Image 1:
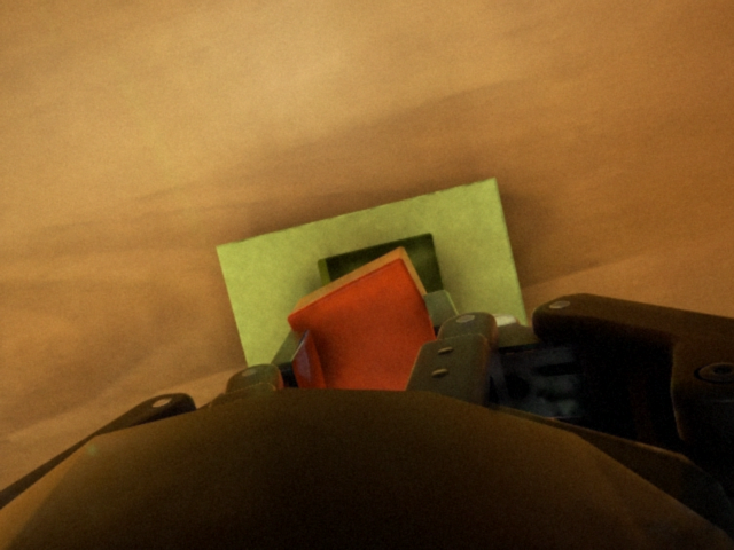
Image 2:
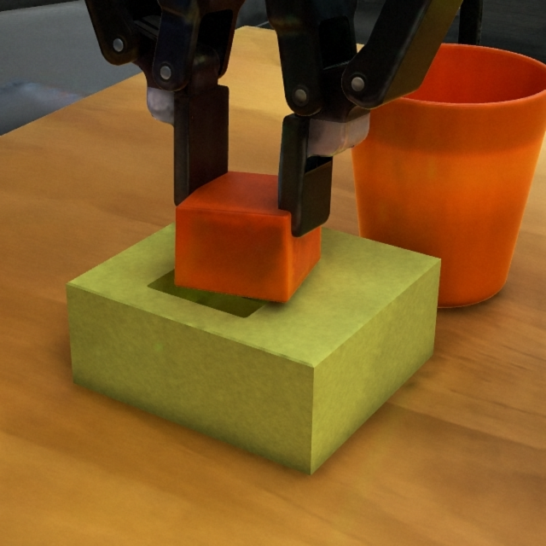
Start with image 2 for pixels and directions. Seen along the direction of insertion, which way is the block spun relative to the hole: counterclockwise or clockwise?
It's spun counterclockwise.
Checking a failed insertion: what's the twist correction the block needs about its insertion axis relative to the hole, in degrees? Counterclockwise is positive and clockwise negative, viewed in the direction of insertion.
-14°
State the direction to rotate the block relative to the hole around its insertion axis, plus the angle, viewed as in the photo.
clockwise, 14°
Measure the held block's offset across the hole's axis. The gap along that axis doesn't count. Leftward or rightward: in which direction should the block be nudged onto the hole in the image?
Leftward
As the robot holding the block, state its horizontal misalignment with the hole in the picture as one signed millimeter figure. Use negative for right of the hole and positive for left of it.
-7 mm
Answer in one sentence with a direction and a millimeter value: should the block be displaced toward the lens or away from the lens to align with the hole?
It should be displaced 2 mm toward the lens.
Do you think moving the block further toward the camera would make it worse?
No
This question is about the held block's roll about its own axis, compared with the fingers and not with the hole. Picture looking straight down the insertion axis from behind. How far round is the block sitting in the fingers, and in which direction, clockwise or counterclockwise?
13° counterclockwise
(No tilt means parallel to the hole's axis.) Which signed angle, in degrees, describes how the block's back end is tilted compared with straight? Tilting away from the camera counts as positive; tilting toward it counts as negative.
+3°
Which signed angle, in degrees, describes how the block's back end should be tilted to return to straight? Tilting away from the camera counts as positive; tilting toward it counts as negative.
-3°
